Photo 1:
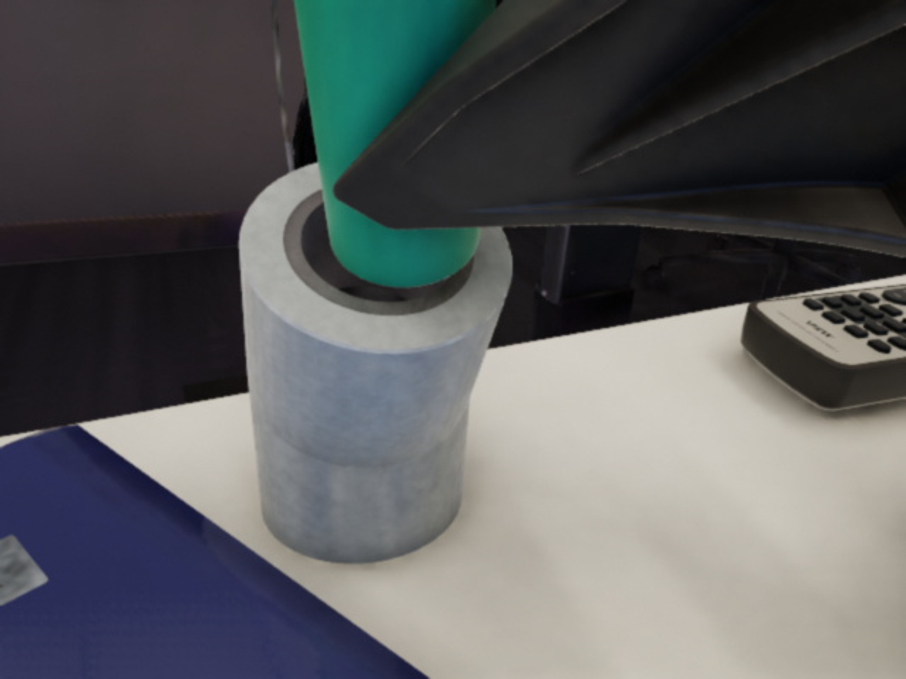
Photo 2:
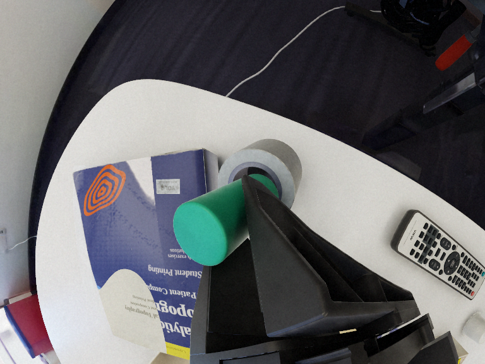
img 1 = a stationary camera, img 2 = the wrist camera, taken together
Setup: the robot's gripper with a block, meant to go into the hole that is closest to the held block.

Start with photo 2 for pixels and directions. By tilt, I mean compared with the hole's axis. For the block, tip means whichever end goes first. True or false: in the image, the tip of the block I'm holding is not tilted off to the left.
True

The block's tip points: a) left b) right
b

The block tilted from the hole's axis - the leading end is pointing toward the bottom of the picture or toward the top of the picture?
Down

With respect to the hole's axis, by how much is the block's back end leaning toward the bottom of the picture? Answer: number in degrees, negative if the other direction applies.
-6

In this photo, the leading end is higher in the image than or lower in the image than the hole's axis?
Lower

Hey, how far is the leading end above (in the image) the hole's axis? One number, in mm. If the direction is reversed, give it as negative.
-2.8

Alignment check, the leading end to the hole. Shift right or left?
Left

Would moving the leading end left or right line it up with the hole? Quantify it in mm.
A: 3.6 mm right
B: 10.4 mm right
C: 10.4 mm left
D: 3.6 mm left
D

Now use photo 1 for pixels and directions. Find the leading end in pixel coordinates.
(405, 236)

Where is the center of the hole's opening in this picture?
(380, 242)

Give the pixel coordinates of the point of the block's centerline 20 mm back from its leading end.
(400, 151)

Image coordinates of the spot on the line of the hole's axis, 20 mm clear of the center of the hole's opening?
(392, 161)

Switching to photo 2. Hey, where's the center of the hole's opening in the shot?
(254, 189)

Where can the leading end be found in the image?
(257, 195)

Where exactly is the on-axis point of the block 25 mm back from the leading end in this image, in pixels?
(238, 208)

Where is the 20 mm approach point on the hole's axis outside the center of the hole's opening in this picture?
(242, 202)

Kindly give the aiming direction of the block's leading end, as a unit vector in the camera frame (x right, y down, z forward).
[0.47, -0.21, 0.86]

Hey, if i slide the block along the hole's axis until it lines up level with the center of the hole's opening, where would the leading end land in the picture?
(259, 194)

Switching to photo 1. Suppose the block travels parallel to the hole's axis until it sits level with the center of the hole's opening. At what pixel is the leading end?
(403, 245)
